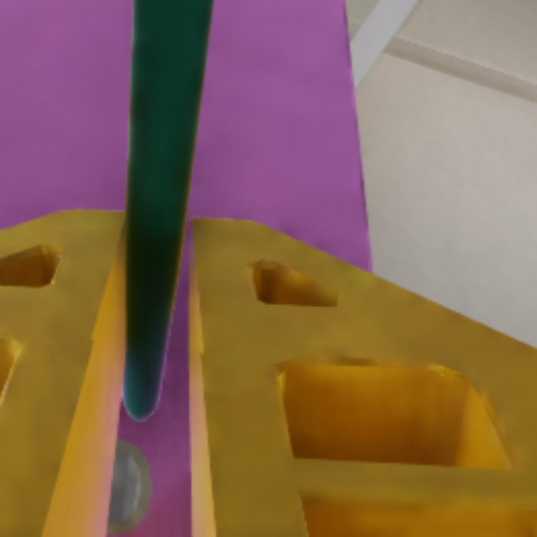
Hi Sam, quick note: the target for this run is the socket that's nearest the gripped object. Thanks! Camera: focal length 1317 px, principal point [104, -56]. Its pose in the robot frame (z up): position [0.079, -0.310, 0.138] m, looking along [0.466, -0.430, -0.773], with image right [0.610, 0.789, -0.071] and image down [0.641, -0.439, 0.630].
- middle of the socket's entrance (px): [89, 482]
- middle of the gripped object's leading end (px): [139, 414]
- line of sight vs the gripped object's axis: 30 degrees
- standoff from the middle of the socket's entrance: 8.1 mm
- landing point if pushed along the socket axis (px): [134, 464]
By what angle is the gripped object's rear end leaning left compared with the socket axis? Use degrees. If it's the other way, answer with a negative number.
1
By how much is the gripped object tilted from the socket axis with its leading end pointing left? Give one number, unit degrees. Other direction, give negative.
-1
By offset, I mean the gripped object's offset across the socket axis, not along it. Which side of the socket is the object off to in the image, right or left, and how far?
Right, 3.7 mm
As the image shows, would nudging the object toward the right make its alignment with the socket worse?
Yes
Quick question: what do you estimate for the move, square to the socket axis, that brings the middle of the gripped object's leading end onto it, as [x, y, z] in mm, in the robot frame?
[-2.4, -2.9, 2.0]
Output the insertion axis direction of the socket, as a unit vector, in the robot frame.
[0.76, -0.65, 0.00]
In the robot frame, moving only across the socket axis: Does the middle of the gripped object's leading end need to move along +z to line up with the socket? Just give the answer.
yes
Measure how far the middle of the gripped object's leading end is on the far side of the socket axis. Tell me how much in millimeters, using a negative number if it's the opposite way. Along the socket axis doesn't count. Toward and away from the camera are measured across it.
2.1
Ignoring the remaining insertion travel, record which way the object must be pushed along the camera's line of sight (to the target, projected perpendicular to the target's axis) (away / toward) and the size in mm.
Toward, 2.1 mm
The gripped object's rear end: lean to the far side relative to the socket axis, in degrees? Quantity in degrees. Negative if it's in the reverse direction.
-2
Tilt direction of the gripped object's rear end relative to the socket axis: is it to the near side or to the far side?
near side
